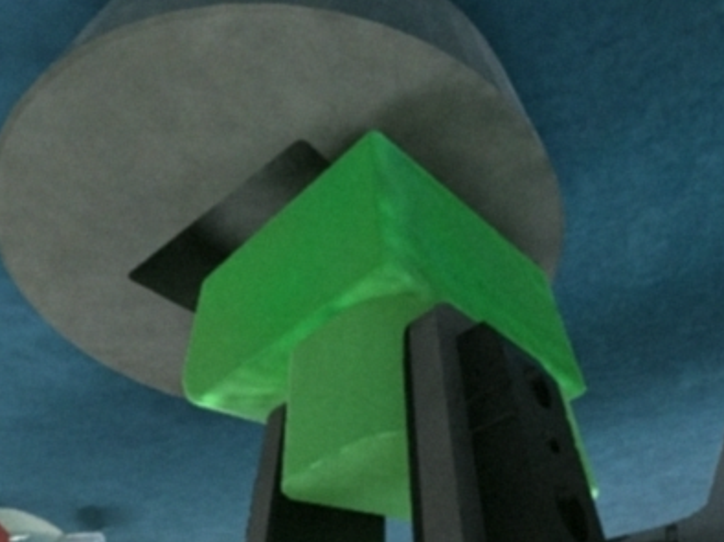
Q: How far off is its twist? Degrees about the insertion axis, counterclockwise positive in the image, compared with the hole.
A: +5.9
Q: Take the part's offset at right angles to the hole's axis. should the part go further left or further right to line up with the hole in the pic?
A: further left
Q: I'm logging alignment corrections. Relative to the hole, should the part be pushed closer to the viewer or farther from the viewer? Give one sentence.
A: It should be pushed farther from the viewer.
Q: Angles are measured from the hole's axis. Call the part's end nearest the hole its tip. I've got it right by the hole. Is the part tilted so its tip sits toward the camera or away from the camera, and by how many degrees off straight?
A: Tip toward the camera, 3.2°
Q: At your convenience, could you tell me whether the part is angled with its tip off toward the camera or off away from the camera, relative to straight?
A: Toward
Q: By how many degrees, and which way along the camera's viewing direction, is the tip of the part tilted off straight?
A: 3.2° toward the camera
